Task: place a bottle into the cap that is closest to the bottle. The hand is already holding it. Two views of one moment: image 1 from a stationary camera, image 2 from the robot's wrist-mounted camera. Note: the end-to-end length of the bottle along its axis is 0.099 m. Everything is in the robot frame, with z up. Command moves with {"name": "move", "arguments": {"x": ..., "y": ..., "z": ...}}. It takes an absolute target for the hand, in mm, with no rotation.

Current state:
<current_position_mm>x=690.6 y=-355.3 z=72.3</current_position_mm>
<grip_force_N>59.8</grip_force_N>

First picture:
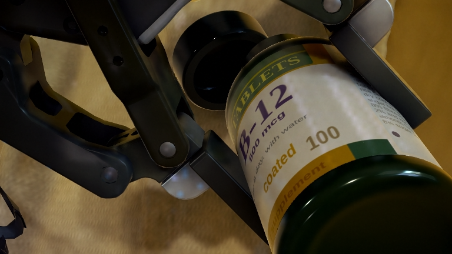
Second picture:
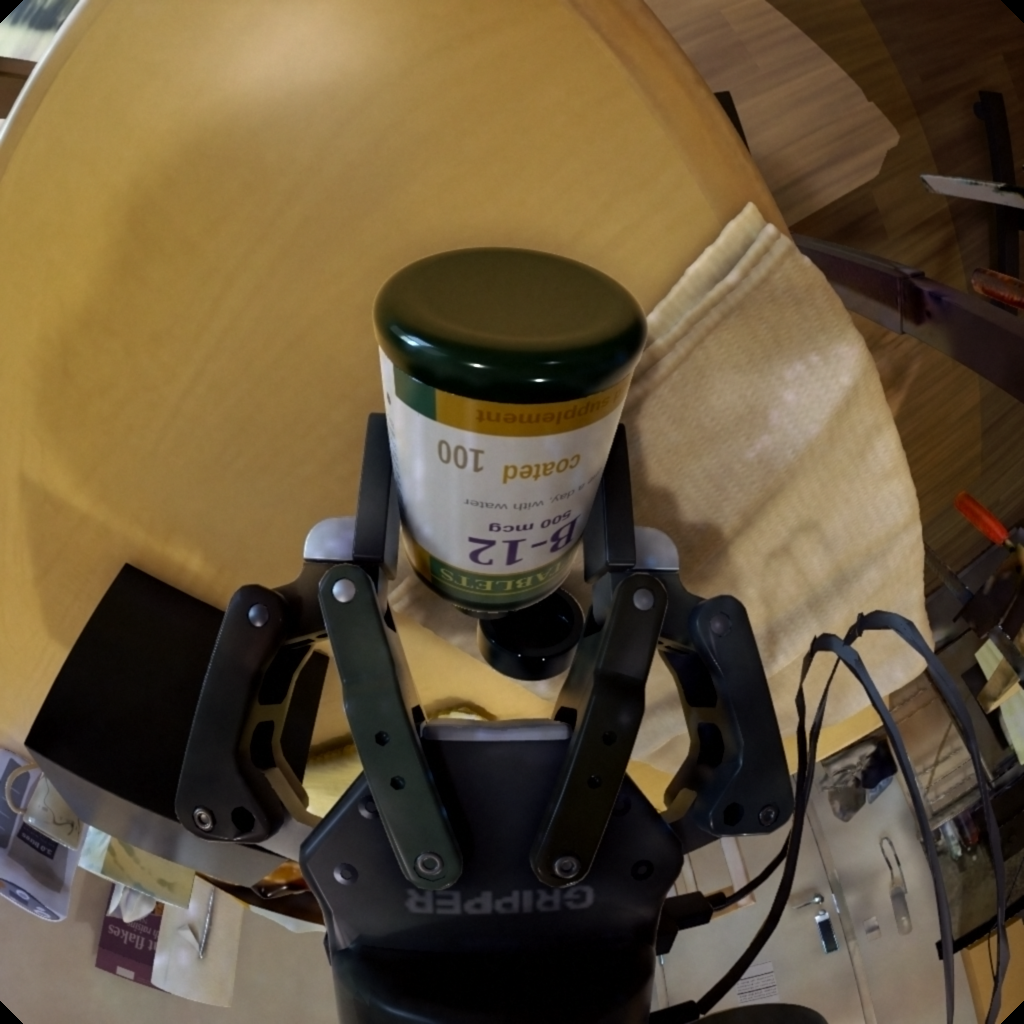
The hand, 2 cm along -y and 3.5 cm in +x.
{"name": "move", "arguments": {"x": 725.6, "y": -375.3, "z": 72.3}}
